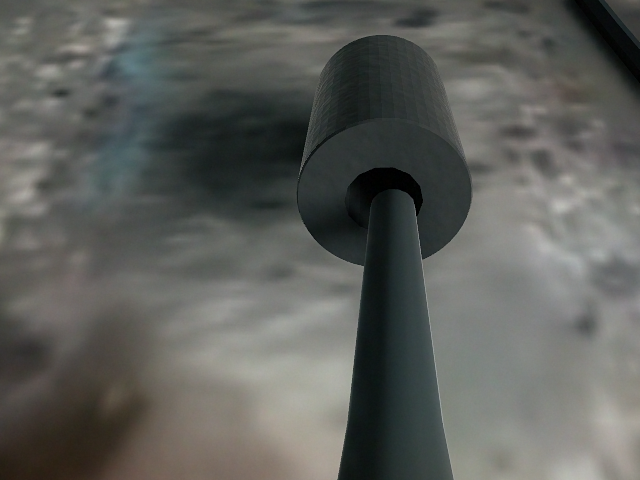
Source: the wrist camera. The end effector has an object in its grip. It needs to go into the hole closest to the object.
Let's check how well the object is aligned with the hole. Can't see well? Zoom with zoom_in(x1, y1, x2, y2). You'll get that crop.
zoom_in(270, 120, 490, 340)
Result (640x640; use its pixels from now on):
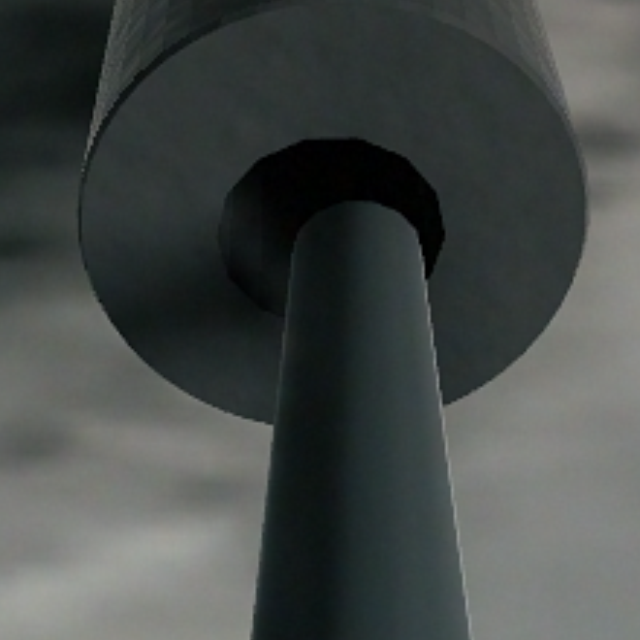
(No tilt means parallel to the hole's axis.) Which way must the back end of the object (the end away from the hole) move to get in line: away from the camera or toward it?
Toward it
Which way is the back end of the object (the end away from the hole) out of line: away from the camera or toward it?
Away from the camera
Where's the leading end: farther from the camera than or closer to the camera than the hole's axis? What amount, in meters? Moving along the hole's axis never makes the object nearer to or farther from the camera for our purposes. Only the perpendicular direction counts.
0.000 m
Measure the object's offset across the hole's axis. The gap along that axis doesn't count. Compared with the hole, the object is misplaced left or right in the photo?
Right
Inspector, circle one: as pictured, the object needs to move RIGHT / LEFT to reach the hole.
Left
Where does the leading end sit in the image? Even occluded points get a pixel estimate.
(356, 253)
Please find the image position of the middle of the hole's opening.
(330, 235)
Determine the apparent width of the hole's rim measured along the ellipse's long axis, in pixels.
227
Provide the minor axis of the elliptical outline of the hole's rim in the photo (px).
188
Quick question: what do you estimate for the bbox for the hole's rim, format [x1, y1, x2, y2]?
[217, 138, 444, 325]
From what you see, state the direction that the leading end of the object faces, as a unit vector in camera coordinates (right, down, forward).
[0.09, -0.64, 0.76]
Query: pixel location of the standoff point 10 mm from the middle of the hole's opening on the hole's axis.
(334, 333)
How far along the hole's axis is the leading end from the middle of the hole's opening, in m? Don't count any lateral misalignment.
0.001 m
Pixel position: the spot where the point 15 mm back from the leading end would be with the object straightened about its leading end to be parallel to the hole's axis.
(367, 411)
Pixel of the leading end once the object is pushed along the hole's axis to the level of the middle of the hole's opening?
(355, 240)
